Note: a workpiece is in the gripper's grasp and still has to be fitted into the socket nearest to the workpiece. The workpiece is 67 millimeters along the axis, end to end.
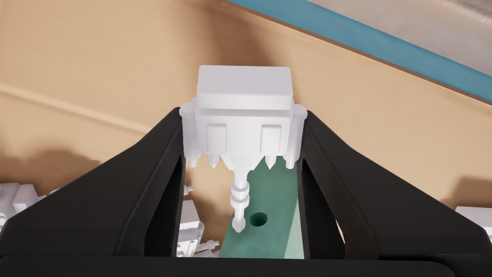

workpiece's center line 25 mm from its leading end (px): (240, 179)
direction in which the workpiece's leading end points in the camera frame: [-0.03, 0.74, 0.67]
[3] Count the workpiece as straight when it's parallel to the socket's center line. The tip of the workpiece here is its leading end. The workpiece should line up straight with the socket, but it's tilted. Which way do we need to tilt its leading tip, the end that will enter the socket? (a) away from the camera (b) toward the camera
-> b
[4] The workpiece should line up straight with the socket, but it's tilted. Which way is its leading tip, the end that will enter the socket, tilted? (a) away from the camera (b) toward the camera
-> a
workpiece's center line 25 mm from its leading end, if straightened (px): (222, 177)
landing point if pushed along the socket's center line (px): (240, 236)
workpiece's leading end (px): (238, 230)
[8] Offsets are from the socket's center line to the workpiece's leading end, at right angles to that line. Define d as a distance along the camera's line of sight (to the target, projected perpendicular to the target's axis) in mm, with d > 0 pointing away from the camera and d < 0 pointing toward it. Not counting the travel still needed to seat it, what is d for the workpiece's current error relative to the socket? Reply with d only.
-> -5.1
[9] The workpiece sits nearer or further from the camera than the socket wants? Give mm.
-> Nearer, 5.1 mm.
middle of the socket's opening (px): (258, 219)
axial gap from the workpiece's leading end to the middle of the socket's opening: 3.1 mm
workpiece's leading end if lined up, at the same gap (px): (256, 213)
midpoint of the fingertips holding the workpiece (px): (242, 125)
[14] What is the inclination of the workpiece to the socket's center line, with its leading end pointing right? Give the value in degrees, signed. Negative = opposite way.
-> -12
